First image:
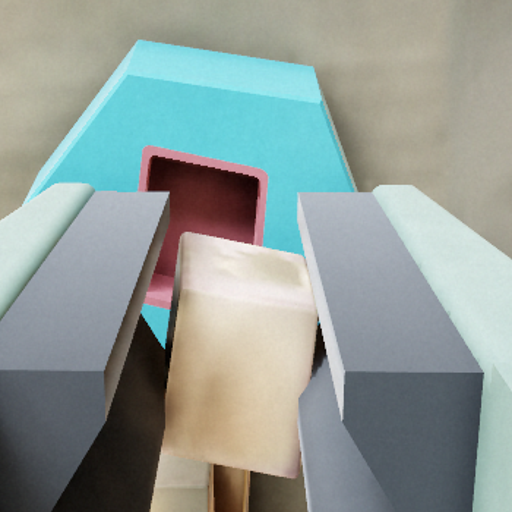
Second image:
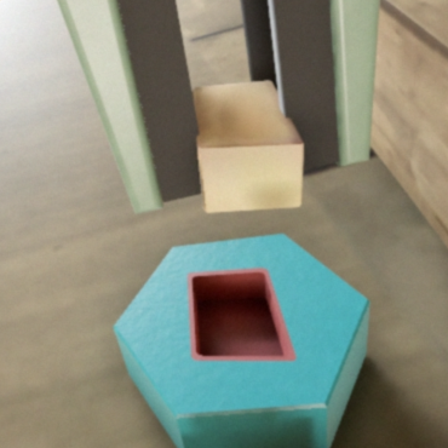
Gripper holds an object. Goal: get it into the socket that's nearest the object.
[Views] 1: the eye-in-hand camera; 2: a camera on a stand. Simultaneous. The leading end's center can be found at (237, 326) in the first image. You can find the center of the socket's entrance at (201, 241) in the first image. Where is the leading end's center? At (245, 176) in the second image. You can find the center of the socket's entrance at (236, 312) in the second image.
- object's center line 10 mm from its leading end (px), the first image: (237, 375)
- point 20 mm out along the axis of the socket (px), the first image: (195, 311)
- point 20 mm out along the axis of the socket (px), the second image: (226, 236)
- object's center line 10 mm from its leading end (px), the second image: (240, 124)
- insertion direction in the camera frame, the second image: [0.20, 0.76, 0.61]
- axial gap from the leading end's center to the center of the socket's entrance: 29 mm
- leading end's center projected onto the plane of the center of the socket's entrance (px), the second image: (257, 295)
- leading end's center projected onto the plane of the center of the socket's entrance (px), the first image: (238, 219)
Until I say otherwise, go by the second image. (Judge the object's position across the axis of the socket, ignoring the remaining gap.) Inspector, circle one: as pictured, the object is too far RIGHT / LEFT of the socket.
Right
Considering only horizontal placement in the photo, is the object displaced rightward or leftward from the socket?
It's displaced rightward.
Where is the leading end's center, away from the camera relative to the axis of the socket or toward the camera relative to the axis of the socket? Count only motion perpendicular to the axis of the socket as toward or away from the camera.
away
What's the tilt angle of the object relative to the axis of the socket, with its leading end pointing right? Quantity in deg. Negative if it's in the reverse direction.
0
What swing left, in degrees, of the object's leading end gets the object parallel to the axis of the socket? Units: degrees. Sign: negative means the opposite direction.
0
